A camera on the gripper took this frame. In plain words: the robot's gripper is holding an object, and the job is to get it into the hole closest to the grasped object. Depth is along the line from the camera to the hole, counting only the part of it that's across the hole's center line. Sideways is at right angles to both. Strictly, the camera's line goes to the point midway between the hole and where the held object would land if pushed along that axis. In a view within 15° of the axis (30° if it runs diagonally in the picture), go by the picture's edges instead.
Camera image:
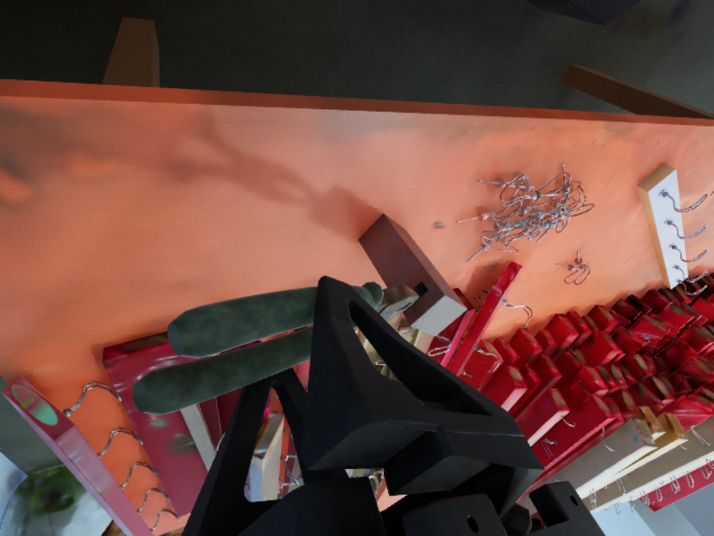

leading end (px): [414, 298]
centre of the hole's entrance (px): [415, 294]
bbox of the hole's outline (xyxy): [402, 280, 428, 308]
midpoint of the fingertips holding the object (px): [300, 320]
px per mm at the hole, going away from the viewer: 1.2
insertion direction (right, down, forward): [0.64, 0.34, 0.69]
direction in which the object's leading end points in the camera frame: [0.55, -0.05, 0.83]
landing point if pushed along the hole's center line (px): [417, 299]
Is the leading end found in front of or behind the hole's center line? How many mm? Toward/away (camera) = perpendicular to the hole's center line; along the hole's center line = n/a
in front, 3.5 mm
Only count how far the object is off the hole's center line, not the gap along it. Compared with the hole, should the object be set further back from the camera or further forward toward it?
Further back
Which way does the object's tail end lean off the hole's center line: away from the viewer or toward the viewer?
toward
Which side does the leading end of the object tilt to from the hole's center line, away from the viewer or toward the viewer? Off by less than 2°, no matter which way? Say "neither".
away
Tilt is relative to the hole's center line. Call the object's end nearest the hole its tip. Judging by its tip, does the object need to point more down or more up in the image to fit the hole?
down
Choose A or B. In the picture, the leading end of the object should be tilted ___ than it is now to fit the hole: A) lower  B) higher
A
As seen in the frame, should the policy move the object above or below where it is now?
Above
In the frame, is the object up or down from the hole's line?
It's down from the line in the frame.
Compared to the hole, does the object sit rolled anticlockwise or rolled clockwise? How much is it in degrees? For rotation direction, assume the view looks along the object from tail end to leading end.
clockwise, 1°
